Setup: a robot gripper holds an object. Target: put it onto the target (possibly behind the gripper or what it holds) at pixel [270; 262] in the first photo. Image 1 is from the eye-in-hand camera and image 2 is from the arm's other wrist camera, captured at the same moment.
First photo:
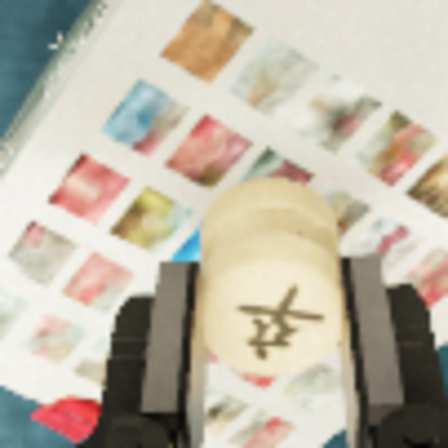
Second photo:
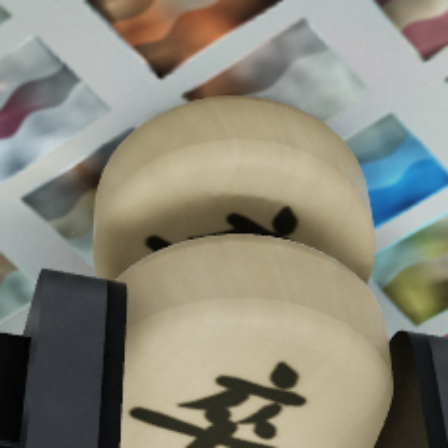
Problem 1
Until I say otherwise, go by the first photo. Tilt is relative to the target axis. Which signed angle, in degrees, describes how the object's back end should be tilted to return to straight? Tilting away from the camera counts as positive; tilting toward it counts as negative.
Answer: +5°
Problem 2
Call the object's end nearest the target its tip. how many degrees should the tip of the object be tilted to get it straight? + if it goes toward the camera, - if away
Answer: +5°
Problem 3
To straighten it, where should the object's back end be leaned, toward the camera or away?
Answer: It should be leaned away from the camera.
